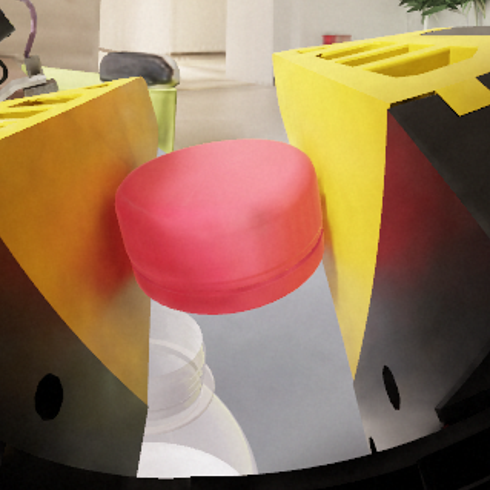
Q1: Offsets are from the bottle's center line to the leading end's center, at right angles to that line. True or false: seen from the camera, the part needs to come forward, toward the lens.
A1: False

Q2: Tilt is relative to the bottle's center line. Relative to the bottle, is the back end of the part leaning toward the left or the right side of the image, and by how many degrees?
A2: Toward the left side, 11 degrees

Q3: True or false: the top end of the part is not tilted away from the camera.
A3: True

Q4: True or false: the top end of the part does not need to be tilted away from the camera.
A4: False

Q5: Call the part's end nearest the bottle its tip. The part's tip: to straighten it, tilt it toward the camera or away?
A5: Toward, by 2°.

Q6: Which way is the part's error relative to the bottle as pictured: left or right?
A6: Right

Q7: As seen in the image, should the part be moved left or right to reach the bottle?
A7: Left

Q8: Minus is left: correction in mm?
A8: -17 mm
